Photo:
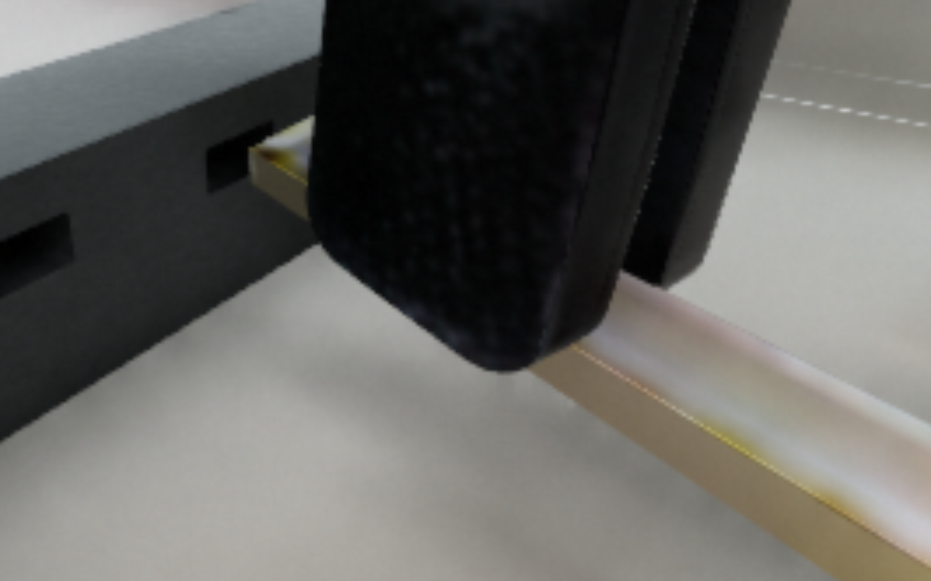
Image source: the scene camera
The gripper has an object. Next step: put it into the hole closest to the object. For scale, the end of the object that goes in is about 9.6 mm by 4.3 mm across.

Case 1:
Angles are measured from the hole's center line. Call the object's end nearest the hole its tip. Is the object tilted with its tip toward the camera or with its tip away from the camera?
It's tilted 6° with its tip away from the camera.
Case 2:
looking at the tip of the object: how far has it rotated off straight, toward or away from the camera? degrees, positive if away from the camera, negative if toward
+6°
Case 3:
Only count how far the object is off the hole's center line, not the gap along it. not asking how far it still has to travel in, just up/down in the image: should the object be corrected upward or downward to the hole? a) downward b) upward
a
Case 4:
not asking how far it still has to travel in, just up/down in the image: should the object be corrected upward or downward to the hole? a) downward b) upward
a
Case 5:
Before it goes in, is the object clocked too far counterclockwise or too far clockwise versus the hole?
counterclockwise
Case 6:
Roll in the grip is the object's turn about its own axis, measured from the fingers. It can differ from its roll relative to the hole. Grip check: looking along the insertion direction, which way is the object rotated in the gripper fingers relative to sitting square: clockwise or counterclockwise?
Counterclockwise
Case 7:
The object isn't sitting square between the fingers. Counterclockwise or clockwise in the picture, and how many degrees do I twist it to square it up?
Clockwise, 11°
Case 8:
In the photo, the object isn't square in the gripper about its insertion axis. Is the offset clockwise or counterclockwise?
Counterclockwise
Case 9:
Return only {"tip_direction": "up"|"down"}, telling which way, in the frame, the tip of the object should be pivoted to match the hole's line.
{"tip_direction": "down"}
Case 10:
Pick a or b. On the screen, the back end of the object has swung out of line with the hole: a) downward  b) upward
a
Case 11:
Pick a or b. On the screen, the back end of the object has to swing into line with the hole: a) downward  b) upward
b
